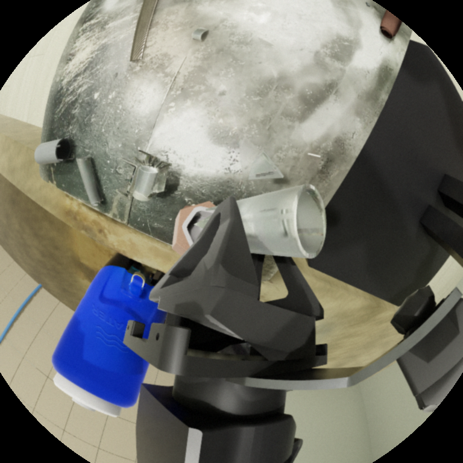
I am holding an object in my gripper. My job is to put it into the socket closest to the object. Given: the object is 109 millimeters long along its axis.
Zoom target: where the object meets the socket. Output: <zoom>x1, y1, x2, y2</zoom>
<zoom>110, 40, 340, 270</zoom>
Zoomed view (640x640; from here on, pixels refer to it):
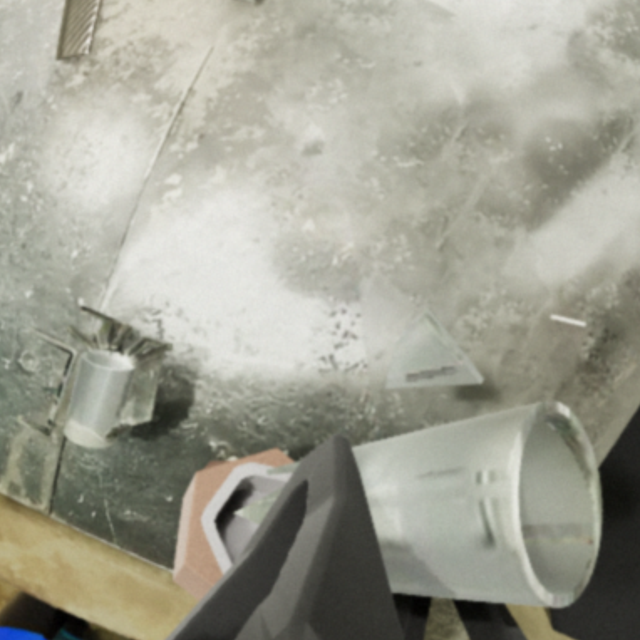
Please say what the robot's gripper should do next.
Tilt the object's rear end 10 degrees left and 14 degrees up in the image, pivoting on its leading end. Then guide it straight in.
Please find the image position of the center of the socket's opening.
[271, 530]
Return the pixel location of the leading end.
[279, 524]
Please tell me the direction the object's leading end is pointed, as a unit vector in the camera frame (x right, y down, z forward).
[-0.57, 0.02, 0.82]
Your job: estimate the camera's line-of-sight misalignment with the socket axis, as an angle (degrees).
26 degrees
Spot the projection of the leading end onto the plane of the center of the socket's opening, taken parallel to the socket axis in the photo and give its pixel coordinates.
[271, 531]
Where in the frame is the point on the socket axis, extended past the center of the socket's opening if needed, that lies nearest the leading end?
[278, 523]
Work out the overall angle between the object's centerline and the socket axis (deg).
17 degrees
